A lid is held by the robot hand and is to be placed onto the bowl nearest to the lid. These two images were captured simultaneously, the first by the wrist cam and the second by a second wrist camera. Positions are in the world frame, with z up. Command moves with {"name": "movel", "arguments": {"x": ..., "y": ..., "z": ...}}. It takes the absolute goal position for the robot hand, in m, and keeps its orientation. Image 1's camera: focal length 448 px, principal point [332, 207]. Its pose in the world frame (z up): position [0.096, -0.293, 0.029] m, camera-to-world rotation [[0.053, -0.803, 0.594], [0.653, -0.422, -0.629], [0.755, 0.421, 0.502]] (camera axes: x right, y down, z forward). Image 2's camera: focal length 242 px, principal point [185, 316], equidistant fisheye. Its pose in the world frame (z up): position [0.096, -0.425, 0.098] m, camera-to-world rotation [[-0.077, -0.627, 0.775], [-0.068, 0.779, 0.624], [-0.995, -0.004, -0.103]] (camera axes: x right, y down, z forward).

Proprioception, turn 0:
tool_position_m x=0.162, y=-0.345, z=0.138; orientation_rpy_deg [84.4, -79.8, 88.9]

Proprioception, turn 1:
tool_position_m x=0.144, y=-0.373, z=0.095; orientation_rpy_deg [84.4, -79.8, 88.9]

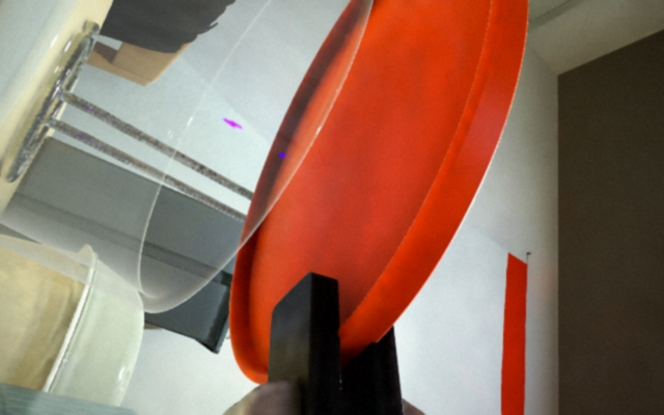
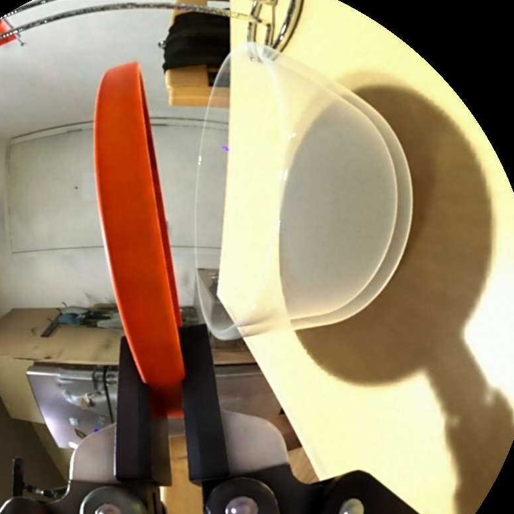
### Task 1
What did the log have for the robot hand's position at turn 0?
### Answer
x=0.162, y=-0.345, z=0.138
